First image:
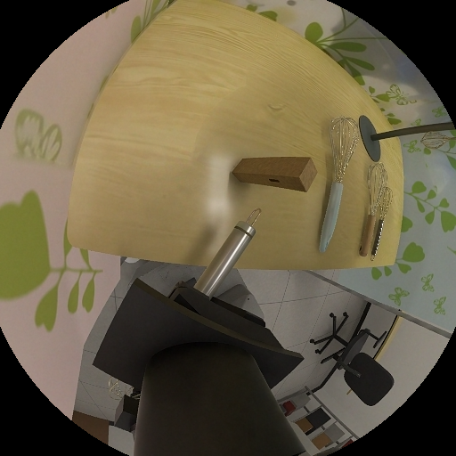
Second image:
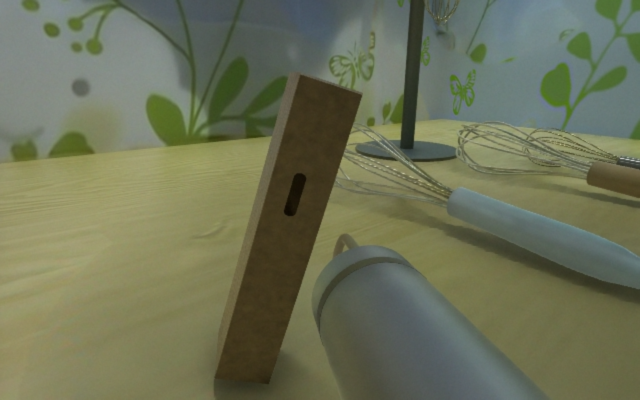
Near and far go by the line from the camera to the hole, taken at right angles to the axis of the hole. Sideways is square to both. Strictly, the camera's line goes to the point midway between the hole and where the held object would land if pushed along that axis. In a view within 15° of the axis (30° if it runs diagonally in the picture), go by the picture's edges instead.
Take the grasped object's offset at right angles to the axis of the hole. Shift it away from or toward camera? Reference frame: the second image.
Toward
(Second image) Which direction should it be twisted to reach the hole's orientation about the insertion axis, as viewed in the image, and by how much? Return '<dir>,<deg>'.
clockwise,6
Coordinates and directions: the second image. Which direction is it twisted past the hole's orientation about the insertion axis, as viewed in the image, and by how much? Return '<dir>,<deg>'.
counterclockwise,6
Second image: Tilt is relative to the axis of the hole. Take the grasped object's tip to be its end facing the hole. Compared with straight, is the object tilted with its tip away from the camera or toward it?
It's tilted with its tip away from the camera.
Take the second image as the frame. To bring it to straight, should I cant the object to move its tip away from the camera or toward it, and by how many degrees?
Tip toward the camera, 4°
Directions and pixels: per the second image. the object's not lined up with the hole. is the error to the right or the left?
to the right
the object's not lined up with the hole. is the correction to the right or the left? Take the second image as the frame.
to the left
